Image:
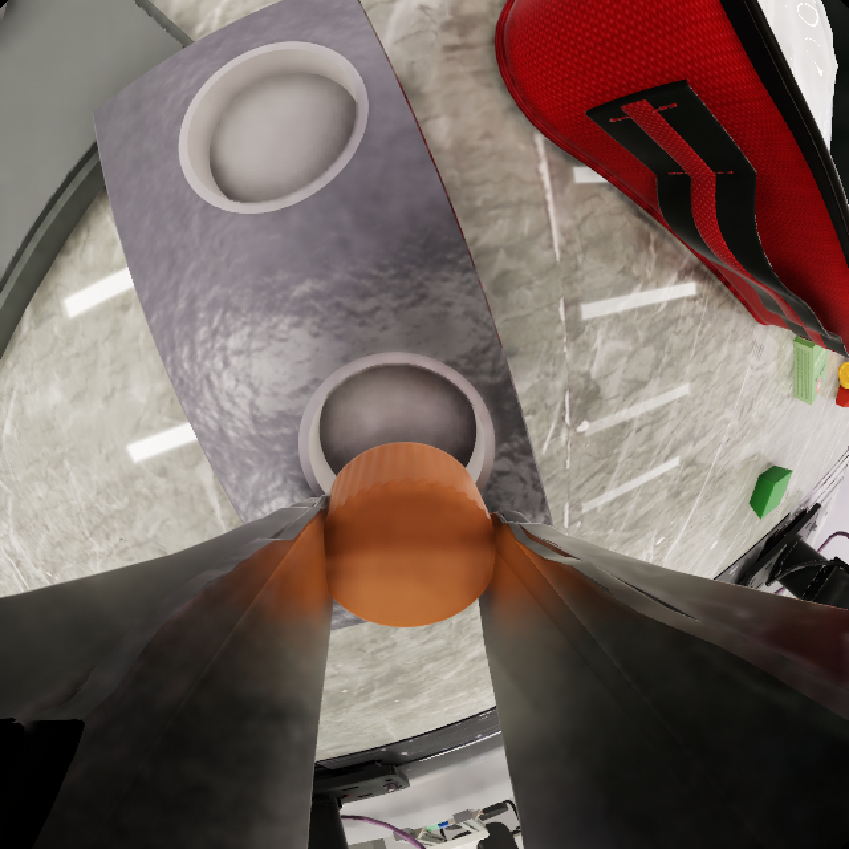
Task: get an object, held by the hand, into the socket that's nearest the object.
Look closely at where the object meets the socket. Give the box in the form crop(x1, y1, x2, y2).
crop(220, 180, 660, 620)
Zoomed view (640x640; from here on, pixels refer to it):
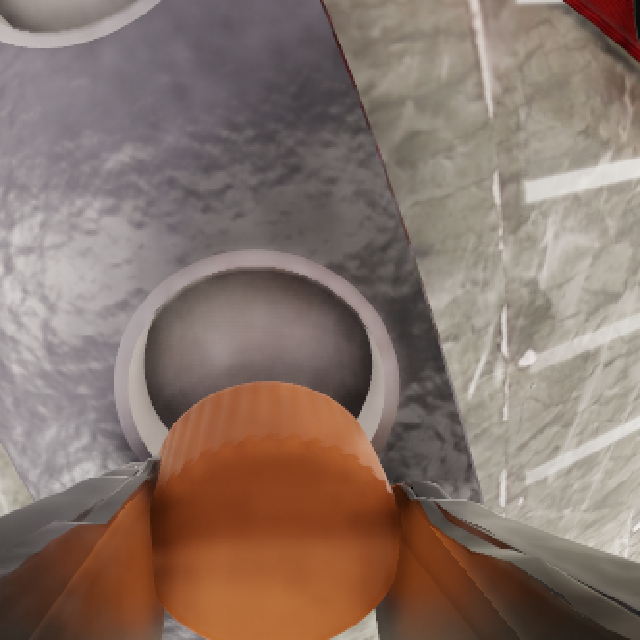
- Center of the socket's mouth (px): [255, 395]
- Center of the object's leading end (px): [266, 488]
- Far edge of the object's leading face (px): [263, 577]
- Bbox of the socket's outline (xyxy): [129, 266, 384, 506]
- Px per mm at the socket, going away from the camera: 7.8
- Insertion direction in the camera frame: [-0.04, -0.30, 0.95]
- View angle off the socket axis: 22 deg
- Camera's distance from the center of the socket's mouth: 7.1 cm
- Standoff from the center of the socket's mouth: 2.0 mm
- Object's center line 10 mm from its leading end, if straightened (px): [266, 534]
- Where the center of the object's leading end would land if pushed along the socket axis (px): [266, 480]
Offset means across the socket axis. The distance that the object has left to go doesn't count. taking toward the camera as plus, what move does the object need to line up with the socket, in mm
+11.5 mm
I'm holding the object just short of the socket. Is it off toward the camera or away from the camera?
It's off away from the camera.
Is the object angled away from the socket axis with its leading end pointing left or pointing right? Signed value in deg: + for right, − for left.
-3
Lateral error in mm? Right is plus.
1.7 mm
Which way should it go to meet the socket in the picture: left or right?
Left
